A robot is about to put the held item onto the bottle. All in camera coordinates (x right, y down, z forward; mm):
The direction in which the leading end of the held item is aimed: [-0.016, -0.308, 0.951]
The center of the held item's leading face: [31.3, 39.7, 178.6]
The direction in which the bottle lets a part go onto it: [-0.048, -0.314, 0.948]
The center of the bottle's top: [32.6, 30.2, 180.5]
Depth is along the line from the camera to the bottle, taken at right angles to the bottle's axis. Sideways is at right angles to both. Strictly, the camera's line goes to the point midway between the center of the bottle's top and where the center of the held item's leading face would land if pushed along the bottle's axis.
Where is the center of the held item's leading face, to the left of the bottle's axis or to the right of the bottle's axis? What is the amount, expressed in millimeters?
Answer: 5 mm left
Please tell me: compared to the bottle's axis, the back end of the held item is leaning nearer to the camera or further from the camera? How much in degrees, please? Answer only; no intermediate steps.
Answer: 1 degree nearer
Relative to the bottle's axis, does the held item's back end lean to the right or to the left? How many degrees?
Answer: 2 degrees left
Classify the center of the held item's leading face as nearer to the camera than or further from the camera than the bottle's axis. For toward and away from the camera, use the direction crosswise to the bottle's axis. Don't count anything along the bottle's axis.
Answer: further
